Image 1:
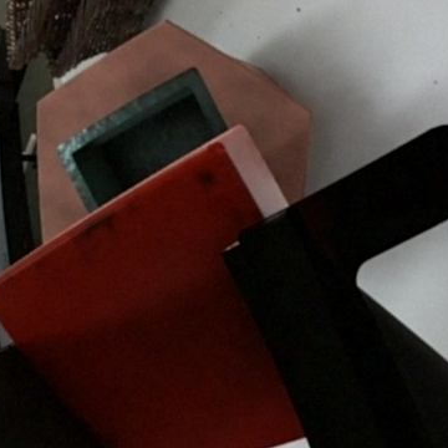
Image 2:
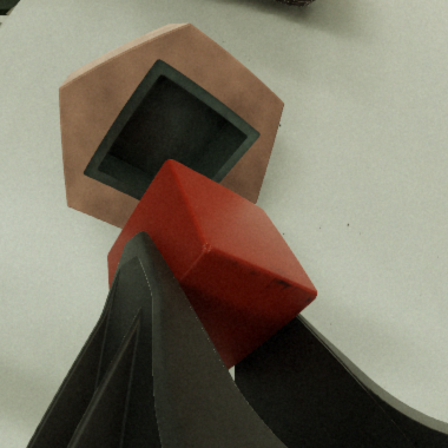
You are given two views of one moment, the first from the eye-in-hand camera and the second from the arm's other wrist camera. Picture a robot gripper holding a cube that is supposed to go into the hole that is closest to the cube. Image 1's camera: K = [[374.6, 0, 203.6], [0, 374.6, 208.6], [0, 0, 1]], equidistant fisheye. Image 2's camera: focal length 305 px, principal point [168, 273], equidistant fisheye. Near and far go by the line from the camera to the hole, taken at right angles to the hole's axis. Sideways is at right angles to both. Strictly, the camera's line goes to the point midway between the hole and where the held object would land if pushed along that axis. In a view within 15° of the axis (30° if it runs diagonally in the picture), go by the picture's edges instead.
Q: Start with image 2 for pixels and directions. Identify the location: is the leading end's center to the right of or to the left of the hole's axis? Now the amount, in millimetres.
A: Left, 9.5 mm
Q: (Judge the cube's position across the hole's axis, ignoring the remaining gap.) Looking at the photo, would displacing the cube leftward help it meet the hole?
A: No
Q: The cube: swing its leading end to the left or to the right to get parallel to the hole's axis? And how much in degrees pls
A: 0 degrees
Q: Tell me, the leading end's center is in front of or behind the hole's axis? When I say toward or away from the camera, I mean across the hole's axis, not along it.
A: Behind
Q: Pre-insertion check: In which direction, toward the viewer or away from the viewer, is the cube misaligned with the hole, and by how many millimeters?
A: Away from the viewer, 22.5 mm
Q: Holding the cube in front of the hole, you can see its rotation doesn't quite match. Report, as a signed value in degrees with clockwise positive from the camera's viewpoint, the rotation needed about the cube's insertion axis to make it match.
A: +4 degrees
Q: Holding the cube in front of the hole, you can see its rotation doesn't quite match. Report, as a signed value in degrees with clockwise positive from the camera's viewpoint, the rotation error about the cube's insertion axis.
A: -4 degrees
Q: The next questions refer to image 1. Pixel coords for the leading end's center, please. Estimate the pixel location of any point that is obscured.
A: [208, 250]
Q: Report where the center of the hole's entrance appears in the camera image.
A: [159, 185]
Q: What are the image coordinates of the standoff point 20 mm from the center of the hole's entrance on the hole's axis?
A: [141, 198]
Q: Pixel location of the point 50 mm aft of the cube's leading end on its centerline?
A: [160, 368]
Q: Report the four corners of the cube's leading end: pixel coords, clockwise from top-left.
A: [90, 213], [242, 122], [330, 285], [181, 349]
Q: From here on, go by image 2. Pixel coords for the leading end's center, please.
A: [185, 230]
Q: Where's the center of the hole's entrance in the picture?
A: [174, 150]
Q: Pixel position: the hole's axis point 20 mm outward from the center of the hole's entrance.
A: [184, 169]
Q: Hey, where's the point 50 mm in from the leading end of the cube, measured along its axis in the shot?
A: [220, 329]
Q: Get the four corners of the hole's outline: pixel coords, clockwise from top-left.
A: [161, 73], [248, 136], [183, 212], [96, 169]
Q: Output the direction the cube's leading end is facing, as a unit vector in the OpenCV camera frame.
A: [-0.18, -0.70, 0.69]
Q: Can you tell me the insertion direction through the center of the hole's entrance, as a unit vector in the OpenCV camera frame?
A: [-0.18, -0.71, 0.68]
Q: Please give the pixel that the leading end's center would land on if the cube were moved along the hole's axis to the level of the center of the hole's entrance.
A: [172, 195]
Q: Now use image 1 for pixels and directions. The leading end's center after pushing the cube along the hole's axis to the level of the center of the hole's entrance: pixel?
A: [220, 220]
